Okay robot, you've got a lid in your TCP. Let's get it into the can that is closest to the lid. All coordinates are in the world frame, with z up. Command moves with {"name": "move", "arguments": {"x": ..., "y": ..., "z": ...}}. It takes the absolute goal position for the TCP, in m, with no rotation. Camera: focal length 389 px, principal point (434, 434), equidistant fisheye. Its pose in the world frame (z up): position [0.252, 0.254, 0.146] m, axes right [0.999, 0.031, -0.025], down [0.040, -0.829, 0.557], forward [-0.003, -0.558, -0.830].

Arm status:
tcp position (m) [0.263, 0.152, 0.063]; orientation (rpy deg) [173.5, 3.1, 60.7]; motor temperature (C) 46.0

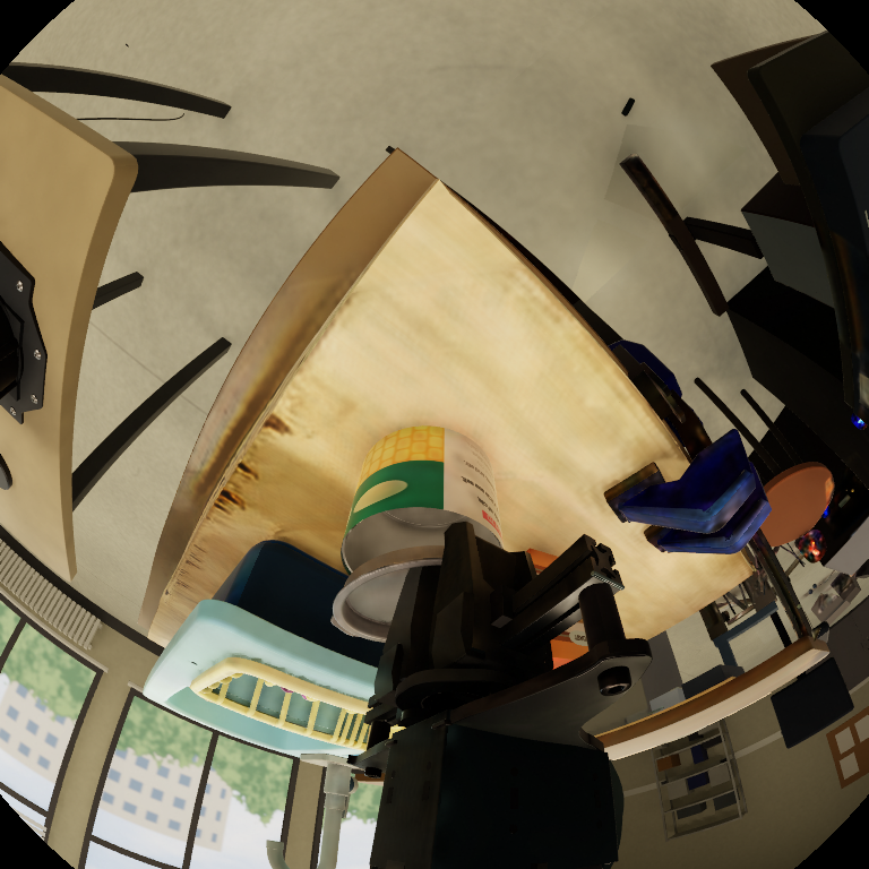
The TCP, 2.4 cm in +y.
{"name": "move", "arguments": {"x": 0.263, "y": 0.176, "z": 0.063}}
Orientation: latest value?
[173.5, 3.1, 60.7]
